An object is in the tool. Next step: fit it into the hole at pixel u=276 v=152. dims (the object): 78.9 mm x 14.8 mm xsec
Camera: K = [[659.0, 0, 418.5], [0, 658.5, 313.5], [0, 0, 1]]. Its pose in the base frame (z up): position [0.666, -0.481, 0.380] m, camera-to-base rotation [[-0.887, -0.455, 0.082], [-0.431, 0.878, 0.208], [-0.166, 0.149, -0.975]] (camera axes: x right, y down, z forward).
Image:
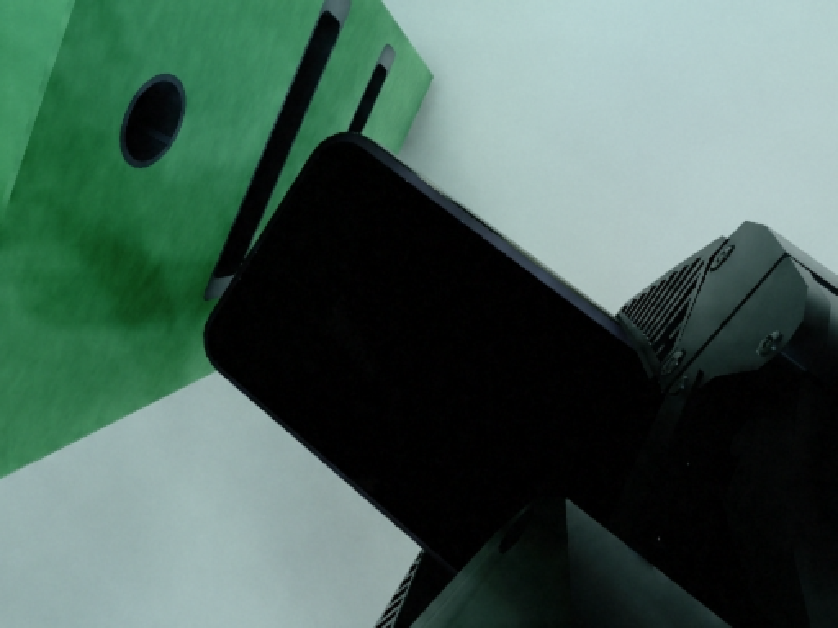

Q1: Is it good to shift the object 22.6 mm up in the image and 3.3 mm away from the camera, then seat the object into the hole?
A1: Not yet. Tilt the object's rear end 11° up in the image and 6° away from the camera, pivoting on its leading end. Then make that move, and slide it straight in.
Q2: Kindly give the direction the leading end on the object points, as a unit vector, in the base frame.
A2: [0.98, -0.16, -0.13]
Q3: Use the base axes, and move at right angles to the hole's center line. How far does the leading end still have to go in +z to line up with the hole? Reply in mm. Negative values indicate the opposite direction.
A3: -6.5
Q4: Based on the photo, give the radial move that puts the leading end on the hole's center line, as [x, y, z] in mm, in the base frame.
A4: [0.0, -21.9, -6.5]
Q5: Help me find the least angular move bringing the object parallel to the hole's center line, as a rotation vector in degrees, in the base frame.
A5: [0, -8, 10]
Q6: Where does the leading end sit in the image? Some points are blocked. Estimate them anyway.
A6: (268, 236)
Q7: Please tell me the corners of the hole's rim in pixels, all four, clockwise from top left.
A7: (324, 6), (342, 24), (236, 274), (211, 279)
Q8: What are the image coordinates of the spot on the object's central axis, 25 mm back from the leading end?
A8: (334, 289)
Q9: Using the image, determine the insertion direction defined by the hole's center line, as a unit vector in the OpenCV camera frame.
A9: [-0.89, -0.45, 0.08]
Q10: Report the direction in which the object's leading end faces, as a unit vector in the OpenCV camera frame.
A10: [-0.77, -0.61, 0.17]
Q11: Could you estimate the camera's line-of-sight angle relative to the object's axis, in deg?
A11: 66
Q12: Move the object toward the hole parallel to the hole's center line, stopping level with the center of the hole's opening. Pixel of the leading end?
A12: (238, 221)
